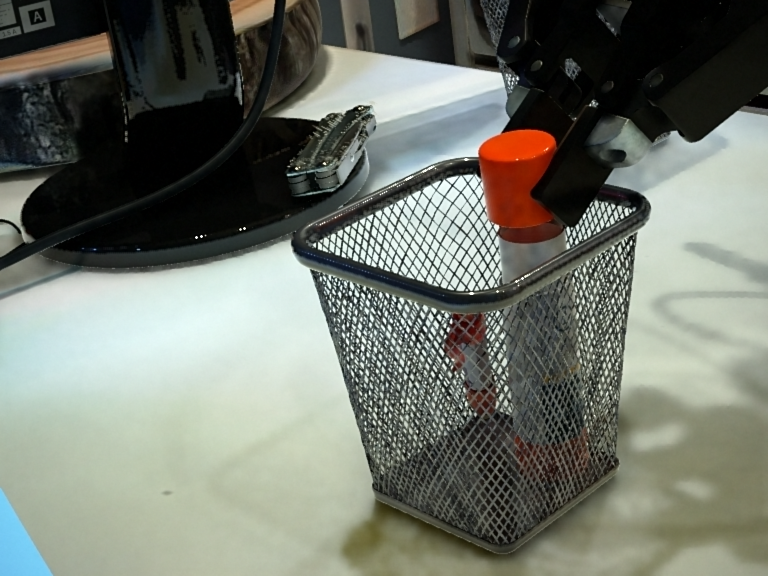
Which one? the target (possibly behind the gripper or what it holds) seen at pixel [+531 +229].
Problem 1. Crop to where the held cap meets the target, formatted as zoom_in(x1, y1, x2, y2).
zoom_in(440, 120, 600, 280)
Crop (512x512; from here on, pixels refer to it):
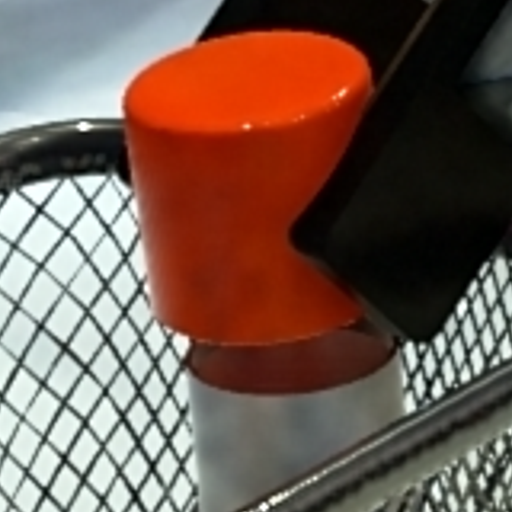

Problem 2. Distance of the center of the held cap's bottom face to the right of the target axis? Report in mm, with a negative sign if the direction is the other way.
-1.4

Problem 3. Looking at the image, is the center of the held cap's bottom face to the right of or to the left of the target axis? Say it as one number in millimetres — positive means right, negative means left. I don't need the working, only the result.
-1.4

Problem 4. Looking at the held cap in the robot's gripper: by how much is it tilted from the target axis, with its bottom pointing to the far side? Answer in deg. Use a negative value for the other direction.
3

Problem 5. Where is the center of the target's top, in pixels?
(291, 350)

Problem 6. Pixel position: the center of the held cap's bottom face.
(273, 289)

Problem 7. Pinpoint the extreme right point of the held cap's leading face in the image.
(397, 273)

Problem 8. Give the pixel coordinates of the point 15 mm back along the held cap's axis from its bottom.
(256, 165)

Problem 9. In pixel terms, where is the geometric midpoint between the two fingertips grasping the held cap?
(262, 260)

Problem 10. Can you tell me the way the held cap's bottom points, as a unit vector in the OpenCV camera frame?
[0.17, 0.87, 0.46]

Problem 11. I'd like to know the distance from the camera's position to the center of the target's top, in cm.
52.2 cm

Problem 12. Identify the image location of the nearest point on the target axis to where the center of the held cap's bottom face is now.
(286, 291)

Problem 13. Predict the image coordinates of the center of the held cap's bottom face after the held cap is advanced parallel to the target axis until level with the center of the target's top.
(278, 348)
